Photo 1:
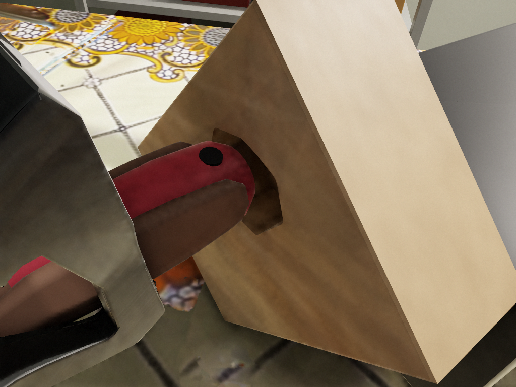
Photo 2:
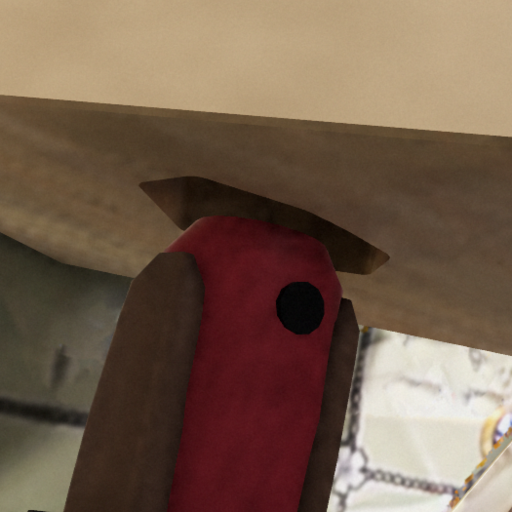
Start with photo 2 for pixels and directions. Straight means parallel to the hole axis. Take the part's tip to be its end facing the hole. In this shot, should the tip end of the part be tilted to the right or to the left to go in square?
It should be tilted to the right.
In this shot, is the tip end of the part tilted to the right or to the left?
It's tilted to the left.
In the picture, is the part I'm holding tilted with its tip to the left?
Yes
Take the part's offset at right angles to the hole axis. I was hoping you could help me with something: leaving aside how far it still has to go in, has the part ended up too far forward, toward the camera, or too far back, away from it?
forward
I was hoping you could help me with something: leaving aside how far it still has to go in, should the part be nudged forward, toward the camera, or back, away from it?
back
